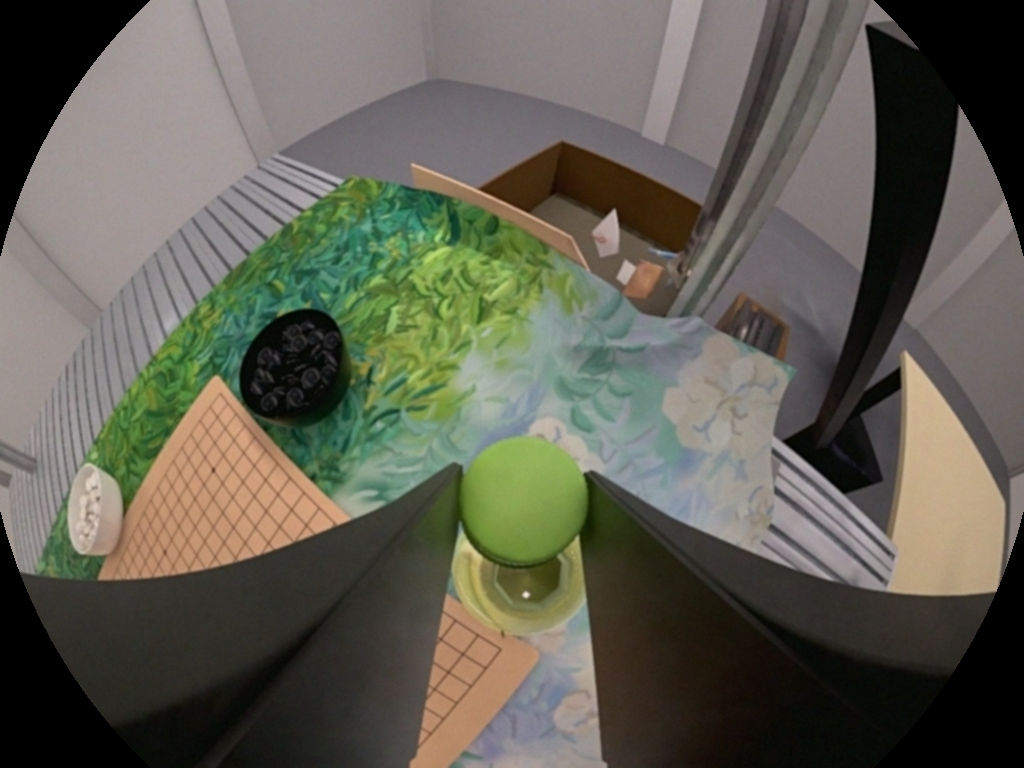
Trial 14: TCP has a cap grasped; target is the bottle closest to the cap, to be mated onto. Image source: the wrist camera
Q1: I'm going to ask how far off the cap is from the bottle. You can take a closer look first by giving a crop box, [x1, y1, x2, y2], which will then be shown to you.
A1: [380, 350, 720, 690]
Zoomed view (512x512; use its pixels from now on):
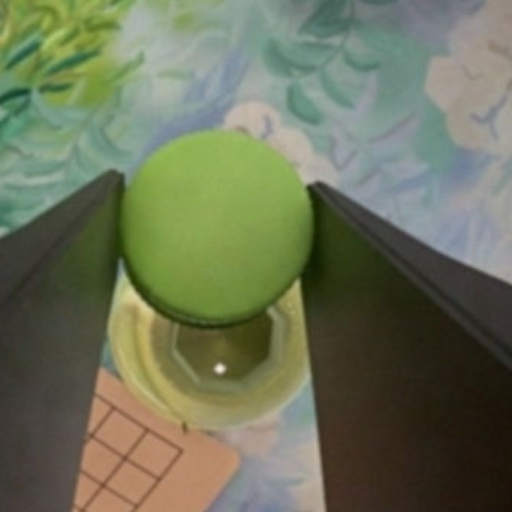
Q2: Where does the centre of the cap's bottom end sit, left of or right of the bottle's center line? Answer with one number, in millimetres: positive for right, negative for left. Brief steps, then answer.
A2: Leading end at [210, 239], bottle at [229, 338]
Gap along the axis ≈ 16.5 mm
Pushed straight on, it lands at [207, 248]
Its miss has a component of 21.1 px left
Scale that way ≈ 4.84 px/mm
Offset = 21.1 / 4.84 = 4.4 mm
=> -4.4
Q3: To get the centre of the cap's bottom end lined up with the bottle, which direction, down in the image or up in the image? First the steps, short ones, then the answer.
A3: Leading end at [210, 239], bottle at [229, 338]
Gap along the axis ≈ 16.5 mm
Pushed straight on, it lands at [207, 248]
Its miss has a component of 90.9 px up in the image
Scale that way ≈ 4.69 px/mm
Offset = 90.9 / 4.69 = 19.4 mm
=> Down
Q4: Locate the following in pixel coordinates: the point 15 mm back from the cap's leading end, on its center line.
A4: [216, 227]
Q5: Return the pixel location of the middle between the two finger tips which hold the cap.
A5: [207, 193]
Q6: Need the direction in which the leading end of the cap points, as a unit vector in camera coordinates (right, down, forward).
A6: [-0.04, 0.45, 0.89]
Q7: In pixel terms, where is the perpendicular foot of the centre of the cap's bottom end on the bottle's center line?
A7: [235, 344]
